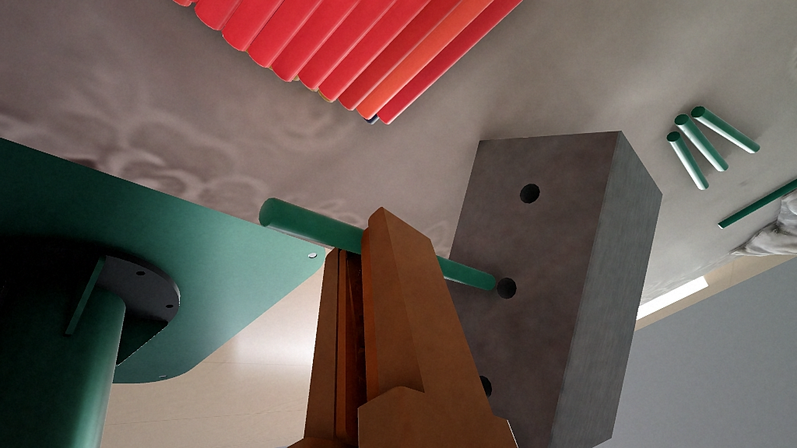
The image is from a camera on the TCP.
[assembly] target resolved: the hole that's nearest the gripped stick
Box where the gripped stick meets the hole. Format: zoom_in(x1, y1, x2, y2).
zoom_in(400, 210, 540, 350)
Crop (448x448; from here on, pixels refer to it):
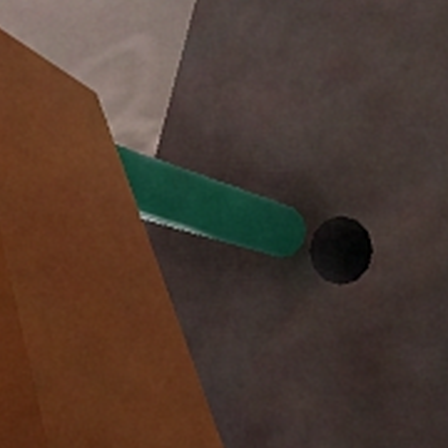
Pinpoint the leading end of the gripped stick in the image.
(283,231)
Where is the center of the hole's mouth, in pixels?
(340,250)
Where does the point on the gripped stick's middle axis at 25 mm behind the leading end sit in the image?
(138,185)
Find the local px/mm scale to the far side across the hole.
10.0
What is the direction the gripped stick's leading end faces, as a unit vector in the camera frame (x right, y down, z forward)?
[0.65, 0.27, 0.71]
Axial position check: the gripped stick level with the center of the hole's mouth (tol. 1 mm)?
Yes
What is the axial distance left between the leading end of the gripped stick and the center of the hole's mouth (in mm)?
1 mm
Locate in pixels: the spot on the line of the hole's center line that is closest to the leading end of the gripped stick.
(337,249)
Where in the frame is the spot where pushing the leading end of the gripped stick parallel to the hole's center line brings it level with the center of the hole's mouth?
(286,232)
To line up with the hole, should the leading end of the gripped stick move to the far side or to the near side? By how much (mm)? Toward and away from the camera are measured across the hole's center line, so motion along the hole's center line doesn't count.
Near side, 6 mm
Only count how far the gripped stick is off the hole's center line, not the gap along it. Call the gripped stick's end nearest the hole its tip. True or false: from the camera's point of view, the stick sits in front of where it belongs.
False
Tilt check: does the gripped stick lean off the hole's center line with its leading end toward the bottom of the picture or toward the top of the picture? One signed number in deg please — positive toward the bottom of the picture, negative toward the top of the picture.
1.2
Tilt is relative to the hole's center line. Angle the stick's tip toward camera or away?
toward
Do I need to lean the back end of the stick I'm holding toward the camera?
No.
